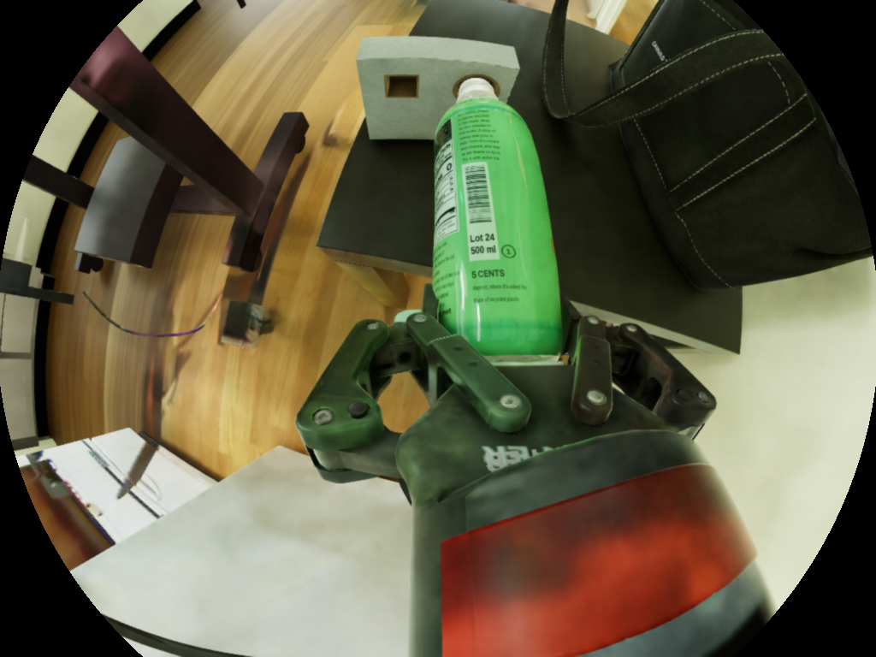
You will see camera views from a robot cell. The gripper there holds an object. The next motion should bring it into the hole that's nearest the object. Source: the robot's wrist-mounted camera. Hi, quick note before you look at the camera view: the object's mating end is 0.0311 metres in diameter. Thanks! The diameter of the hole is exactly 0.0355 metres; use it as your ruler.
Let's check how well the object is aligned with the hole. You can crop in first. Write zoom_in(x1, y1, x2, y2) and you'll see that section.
zoom_in(340, 20, 570, 250)
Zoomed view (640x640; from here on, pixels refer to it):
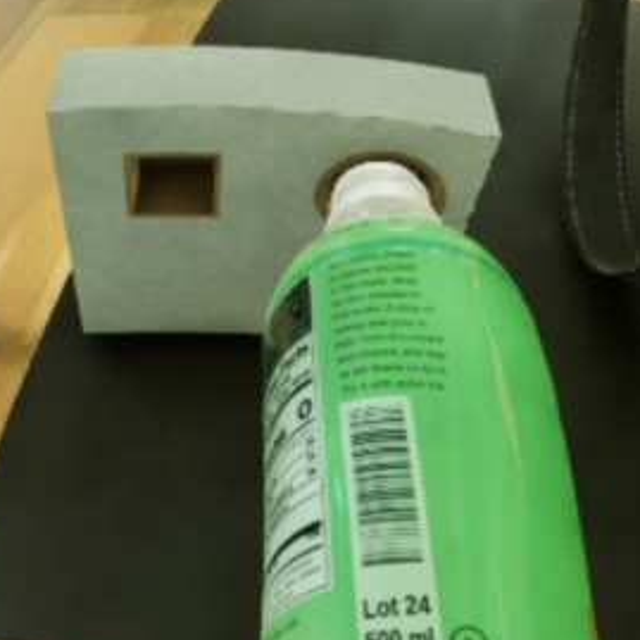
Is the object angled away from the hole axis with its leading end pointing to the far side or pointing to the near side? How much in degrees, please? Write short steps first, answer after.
Leading end at [378, 194]
50 mm back along its center line: [392, 306]
If it were straight, that would be at [389, 317]
The difference has a component of 10.8 px to the near side
At about 2.45 px/mm, that's 10.8 / 2.45 = 4.4 mm
Its rear end leans asin(4.4 / 50) = 5° that way, so its leading end points to the far side
Answer: 5 degrees to the far side
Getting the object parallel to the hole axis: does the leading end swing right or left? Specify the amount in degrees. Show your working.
Leading end at [378, 194]
50 mm back along its center line: [392, 306]
If it were straight, that would be at [389, 317]
The difference has a component of 4.1 px right
At about 4.0 px/mm, that's 4.1 / 4.0 = 1.0 mm
Its rear end leans asin(1.0 / 50) = 1° that way, so its leading end points left
Answer: 1 degree right
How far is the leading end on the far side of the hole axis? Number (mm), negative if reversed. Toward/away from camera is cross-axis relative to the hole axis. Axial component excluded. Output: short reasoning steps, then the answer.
Leading end at [378, 194], hole at [380, 198]
Gap along the axis ≈ 18.2 mm
Pushed straight in, it lands at [374, 157]
Its miss has a component of 40.7 px to the near side
Scale that way ≈ 2.3 px/mm
Offset = 40.7 / 2.3 = 17.7 mm
Answer: -17.7
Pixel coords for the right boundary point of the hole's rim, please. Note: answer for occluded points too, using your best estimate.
[437, 196]
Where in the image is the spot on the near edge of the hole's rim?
[376, 157]
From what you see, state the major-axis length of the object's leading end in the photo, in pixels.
90
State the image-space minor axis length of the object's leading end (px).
65
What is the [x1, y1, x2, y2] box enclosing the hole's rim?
[323, 157, 437, 235]
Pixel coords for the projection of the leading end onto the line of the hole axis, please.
[384, 235]
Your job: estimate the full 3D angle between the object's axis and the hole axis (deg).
5
